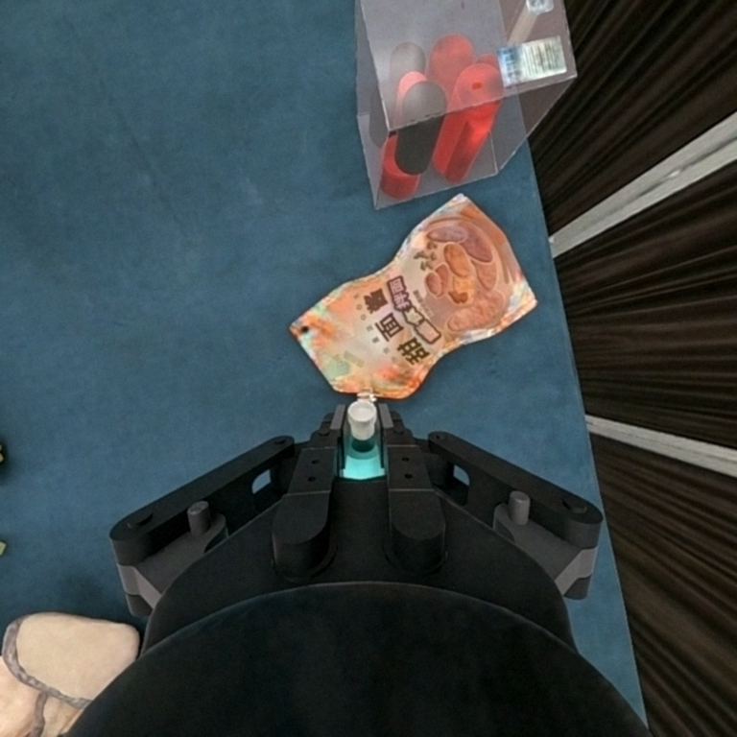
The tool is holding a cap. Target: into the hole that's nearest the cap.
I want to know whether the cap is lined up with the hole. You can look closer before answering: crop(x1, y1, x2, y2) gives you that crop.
crop(310, 360, 410, 460)
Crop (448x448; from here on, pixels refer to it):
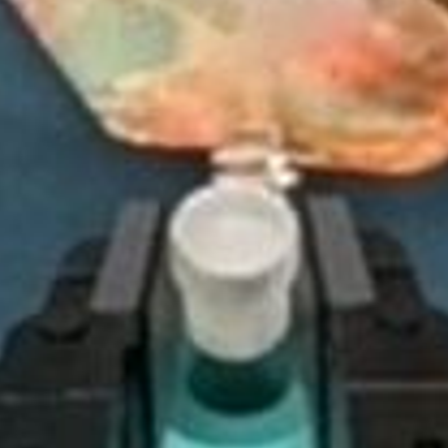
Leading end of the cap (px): (237, 318)
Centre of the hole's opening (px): (239, 378)
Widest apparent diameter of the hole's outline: 107 px
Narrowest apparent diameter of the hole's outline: 74 px
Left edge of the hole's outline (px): (185, 380)
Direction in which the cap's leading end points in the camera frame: [0.01, 0.78, 0.62]
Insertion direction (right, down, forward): [0.01, 0.90, 0.43]
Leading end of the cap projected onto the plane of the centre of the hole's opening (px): (238, 363)
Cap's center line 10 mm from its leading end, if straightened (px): (235, 261)
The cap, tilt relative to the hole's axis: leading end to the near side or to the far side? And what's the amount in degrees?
13 degrees to the far side
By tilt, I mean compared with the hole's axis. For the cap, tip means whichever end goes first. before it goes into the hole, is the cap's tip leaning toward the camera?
no
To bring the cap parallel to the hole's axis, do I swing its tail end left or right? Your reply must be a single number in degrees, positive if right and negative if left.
0
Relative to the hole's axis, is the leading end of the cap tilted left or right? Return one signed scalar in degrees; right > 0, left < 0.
0
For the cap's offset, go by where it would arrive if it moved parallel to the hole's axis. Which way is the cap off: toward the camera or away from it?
Away from the camera, 3.1 mm.
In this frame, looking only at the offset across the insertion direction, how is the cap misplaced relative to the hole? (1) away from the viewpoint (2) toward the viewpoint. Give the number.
1
